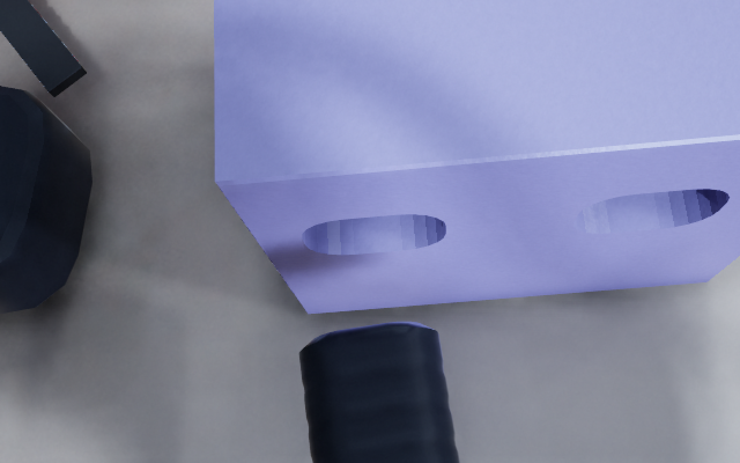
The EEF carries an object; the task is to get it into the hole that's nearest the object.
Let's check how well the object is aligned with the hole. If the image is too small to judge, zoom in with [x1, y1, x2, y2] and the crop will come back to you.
[230, 33, 660, 463]
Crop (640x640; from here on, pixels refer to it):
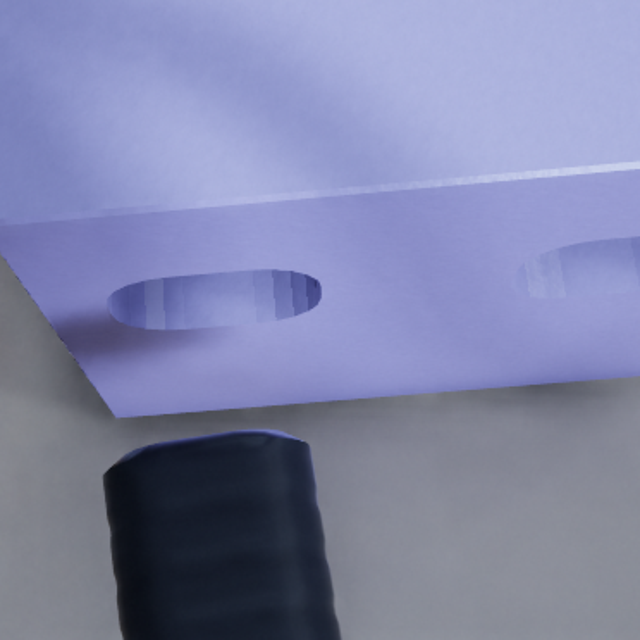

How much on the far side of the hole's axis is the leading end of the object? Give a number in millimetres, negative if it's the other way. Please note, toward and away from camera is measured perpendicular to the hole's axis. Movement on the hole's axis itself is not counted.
6.0

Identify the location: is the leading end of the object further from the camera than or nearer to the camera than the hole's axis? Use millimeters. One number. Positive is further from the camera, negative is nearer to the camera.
6.0

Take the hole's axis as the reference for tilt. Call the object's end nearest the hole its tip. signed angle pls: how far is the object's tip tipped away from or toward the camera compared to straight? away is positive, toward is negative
+4°

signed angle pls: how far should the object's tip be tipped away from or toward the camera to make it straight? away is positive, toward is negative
-4°

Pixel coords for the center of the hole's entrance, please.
(215, 301)

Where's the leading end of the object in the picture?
(205, 454)

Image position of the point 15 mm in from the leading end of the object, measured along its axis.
(220, 561)

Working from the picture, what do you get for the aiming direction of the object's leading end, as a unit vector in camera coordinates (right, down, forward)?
[-0.14, -0.91, 0.38]

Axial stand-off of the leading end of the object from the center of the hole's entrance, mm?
20.2 mm

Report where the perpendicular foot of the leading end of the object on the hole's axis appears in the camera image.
(224, 444)

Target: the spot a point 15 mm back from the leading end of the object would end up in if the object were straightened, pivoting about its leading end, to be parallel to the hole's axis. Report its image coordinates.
(211, 563)

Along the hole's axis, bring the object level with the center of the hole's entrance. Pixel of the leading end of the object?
(196, 316)
